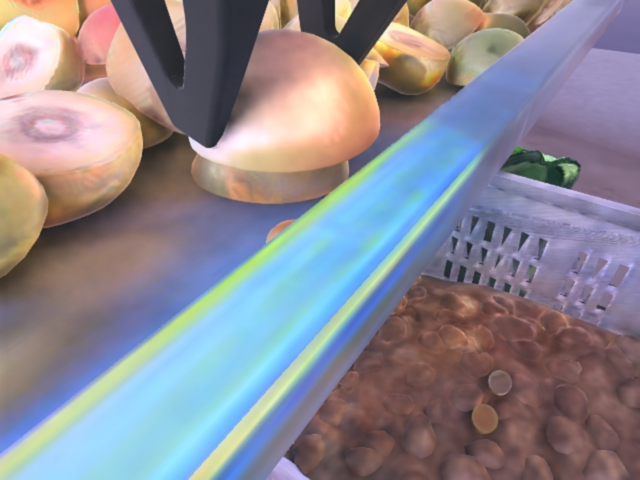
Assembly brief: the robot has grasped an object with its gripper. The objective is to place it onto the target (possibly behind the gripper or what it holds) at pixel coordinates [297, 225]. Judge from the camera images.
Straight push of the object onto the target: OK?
Yes. It's lined up and straight, so push it straight on.
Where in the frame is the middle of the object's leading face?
[285, 127]
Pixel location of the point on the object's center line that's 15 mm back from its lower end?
[281, 75]
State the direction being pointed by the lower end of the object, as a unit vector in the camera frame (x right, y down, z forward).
[0.02, 0.78, 0.63]
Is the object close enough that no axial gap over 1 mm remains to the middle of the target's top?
no
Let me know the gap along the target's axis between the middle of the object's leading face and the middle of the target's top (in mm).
36.3
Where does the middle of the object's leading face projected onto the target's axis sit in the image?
[289, 128]
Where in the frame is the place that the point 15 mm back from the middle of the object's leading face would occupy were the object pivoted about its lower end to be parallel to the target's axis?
[281, 75]
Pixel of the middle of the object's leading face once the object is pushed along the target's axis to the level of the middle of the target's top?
[293, 224]
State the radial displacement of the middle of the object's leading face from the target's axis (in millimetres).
1.5
